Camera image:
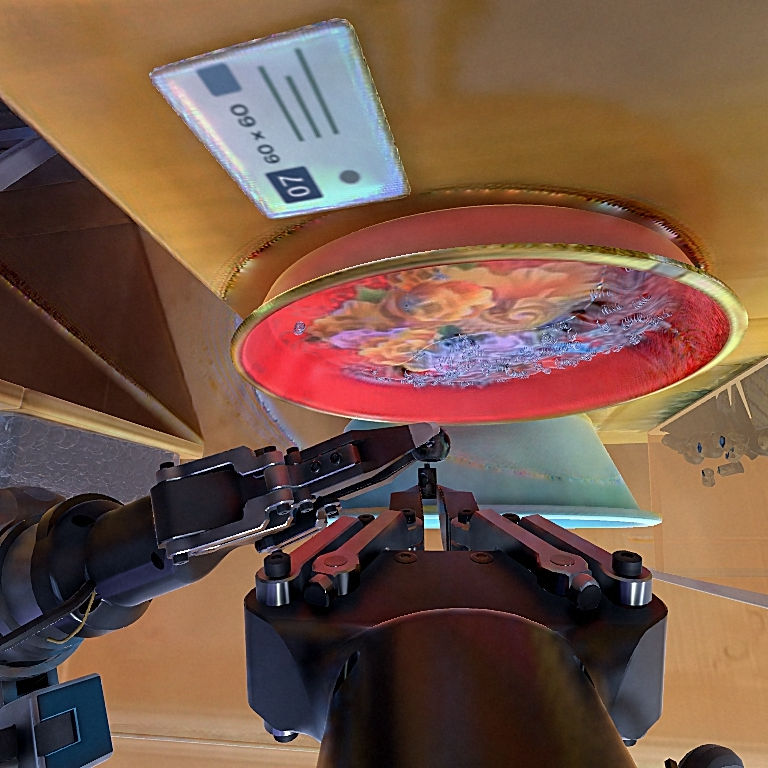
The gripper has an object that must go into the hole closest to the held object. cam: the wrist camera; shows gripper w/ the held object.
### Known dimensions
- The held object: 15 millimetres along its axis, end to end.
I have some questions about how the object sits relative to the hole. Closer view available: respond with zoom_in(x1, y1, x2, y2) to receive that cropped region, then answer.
zoom_in(380, 430, 480, 530)
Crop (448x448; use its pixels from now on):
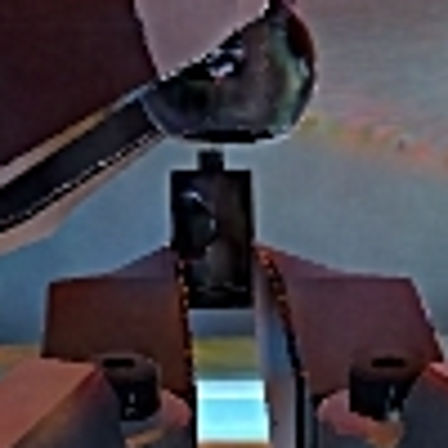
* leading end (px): (210, 150)
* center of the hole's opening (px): (227, 136)
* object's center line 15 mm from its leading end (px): (215, 304)
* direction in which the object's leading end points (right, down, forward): [-0.01, -0.98, 0.20]
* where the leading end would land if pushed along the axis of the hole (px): (210, 139)
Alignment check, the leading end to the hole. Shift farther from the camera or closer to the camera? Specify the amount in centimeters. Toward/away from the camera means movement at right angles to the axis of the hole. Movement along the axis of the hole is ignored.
Hard to tell from this view: probably between 1.40 cm closer and 0.00 cm. A closer look or another angle would help.
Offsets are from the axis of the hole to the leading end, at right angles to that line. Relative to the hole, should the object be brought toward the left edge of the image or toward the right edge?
It should be brought toward the right edge.
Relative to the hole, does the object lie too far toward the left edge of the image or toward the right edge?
It lies too far toward the left edge.
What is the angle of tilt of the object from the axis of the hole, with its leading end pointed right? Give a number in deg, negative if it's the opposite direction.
0
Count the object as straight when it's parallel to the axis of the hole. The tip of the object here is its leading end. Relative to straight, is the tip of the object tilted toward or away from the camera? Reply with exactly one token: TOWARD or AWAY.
TOWARD
